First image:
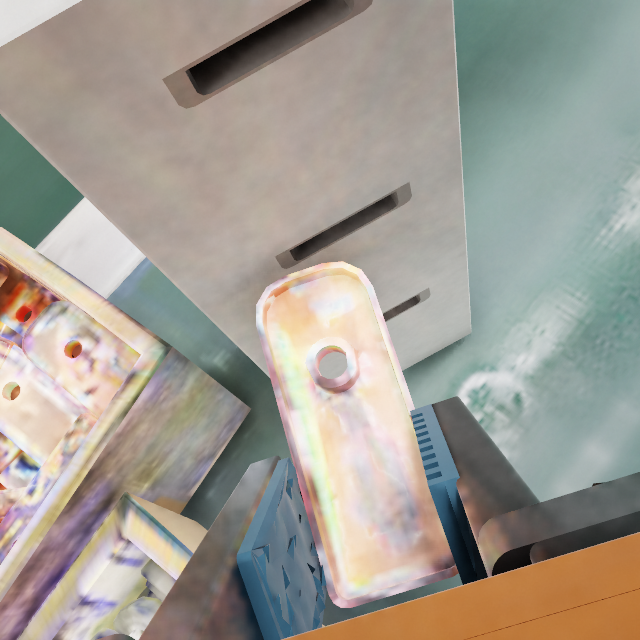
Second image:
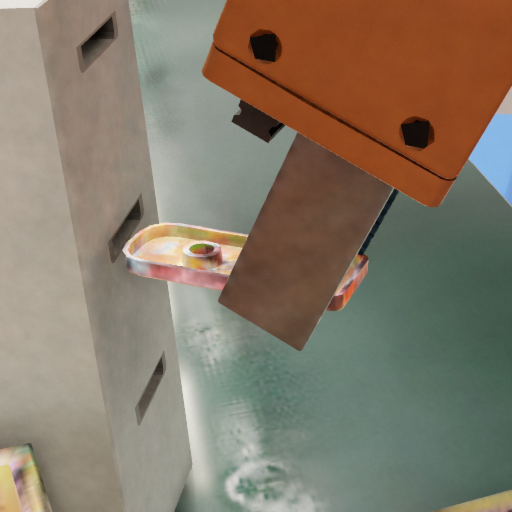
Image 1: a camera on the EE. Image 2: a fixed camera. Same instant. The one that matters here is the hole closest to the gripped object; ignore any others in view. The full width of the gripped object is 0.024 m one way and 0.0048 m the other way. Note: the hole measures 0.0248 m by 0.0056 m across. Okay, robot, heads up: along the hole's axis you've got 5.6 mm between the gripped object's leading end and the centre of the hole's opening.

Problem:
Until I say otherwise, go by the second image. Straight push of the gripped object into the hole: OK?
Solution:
Not yet. Swing the gripped object's tail end 8° toward the top of the picture and 8° to the far side, pivoting on its leading end. Move the gripped object 5 mm toward the top of the picture and 11 mm to the far side. Then slide it straight in.

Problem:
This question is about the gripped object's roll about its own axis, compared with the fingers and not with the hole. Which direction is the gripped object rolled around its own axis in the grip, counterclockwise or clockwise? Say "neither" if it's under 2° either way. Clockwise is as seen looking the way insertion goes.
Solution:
Clockwise
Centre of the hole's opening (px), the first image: (345, 227)
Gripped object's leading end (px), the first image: (305, 274)
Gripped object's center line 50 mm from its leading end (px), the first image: (381, 521)
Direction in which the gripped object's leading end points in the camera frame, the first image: [-0.27, -0.89, 0.35]
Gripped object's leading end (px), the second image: (133, 245)
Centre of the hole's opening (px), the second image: (127, 228)
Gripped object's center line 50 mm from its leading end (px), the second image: (311, 276)
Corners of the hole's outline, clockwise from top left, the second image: (138, 199), (141, 217), (114, 258), (111, 239)
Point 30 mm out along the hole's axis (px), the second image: (233, 229)
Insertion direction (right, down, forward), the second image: [-0.98, -0.02, 0.22]
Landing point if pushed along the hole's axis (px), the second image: (113, 244)
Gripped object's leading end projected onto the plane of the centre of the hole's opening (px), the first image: (293, 253)

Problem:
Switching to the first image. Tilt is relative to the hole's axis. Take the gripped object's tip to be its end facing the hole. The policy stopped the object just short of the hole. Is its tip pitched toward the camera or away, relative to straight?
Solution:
Its tip is pitched toward the camera.

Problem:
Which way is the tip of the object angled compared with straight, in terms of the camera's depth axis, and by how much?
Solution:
Toward the camera, 3°

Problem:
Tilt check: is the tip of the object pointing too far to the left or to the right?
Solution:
right

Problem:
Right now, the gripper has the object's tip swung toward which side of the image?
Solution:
Right

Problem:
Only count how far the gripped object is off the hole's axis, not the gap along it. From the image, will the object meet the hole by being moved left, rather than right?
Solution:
No
